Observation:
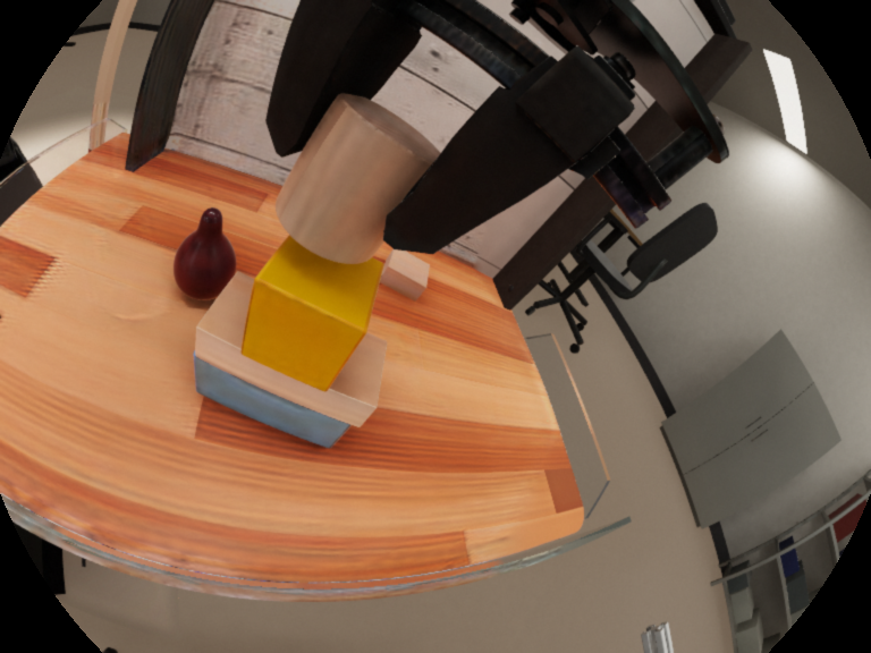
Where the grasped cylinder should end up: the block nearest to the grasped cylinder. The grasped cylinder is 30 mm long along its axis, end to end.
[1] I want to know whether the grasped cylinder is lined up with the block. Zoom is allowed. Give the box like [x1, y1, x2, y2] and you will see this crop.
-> [180, 40, 560, 420]
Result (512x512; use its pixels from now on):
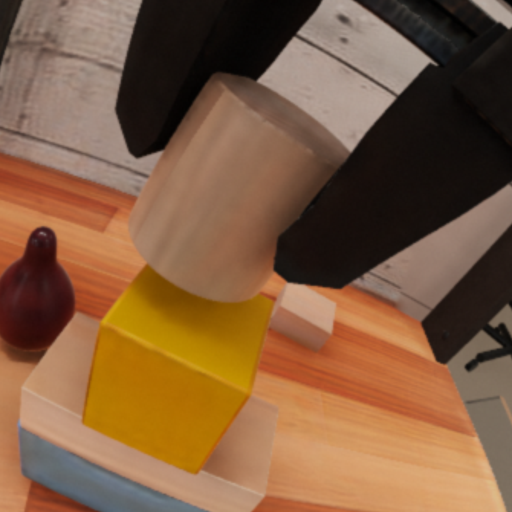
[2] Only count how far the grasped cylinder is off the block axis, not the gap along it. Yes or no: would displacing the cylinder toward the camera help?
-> Yes
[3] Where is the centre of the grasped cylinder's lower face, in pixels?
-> (197, 248)
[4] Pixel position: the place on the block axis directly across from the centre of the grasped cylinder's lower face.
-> (214, 280)
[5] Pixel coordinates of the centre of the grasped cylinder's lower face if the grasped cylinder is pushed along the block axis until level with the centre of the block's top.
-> (184, 276)
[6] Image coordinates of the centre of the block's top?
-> (200, 308)
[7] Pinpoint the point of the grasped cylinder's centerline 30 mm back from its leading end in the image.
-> (291, 116)
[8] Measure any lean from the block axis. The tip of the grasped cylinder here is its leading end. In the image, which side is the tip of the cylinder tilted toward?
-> Left
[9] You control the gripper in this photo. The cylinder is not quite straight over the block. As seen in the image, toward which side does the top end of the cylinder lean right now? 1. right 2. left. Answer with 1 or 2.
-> 1
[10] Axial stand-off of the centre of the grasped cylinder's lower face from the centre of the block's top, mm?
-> 7.0 mm
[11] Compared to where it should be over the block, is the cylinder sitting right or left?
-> left
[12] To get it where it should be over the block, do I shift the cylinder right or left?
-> right
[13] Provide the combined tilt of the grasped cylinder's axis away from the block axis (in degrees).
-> 6°
